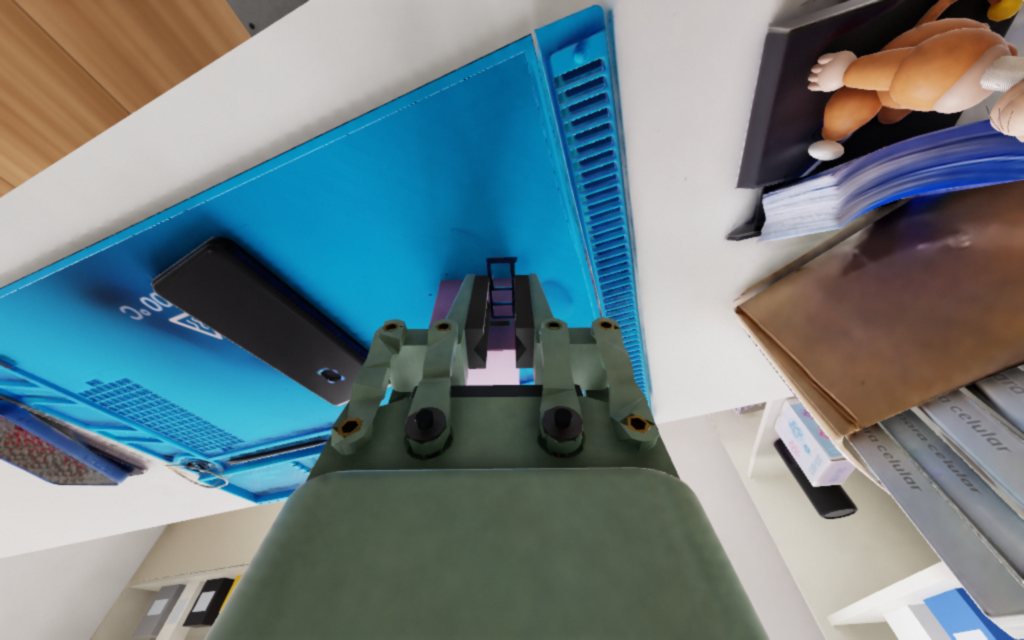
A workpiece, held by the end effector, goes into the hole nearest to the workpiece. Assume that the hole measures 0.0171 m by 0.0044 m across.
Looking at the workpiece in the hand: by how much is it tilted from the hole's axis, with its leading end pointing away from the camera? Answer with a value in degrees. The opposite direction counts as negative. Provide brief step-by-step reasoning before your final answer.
Leading end at (503, 318)
30 mm back along its center line: (500, 271)
If it were straight, that would be at (500, 274)
The difference has a component of 3.0 px farther from the camera
At about 1.08 px/mm, that's 3.0 / 1.08 = 2.8 mm
Its tail end leans asin(2.8 / 30) = 5° that way, so its leading end points closer to the camera
Answer: -5

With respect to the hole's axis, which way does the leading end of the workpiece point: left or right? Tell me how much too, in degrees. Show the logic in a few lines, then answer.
Leading end at (503, 318)
30 mm back along its center line: (500, 271)
If it were straight, that would be at (500, 274)
The difference has a component of 0.2 px left
At about 1.95 px/mm, that's 0.2 / 1.95 = 0.1 mm
Its tail end leans asin(0.1 / 30) = 0° that way
Answer: 0°

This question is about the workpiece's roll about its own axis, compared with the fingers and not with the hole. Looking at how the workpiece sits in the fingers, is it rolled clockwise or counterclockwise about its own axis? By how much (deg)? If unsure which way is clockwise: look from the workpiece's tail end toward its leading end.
clockwise, 1°

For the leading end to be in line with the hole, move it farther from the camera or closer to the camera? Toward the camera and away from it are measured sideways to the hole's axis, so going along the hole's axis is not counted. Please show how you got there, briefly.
Leading end at (503, 318), hole at (495, 323)
Gap along the axis ≈ 6.1 mm
Pushed straight in, it lands at (503, 325)
Its miss has a component of 2.8 px closer to the camera
Scale that way ≈ 1.15 px/mm
Offset = 2.8 / 1.15 = 2.4 mm
Answer: farther

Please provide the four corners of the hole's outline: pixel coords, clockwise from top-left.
(480, 321), (509, 320), (509, 325), (480, 326)

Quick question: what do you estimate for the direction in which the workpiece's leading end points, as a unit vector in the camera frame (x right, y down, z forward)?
[0.04, 0.80, 0.59]

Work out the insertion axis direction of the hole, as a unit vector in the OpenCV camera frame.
[0.03, 0.75, 0.67]

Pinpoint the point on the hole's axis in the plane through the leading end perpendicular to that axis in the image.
(494, 315)
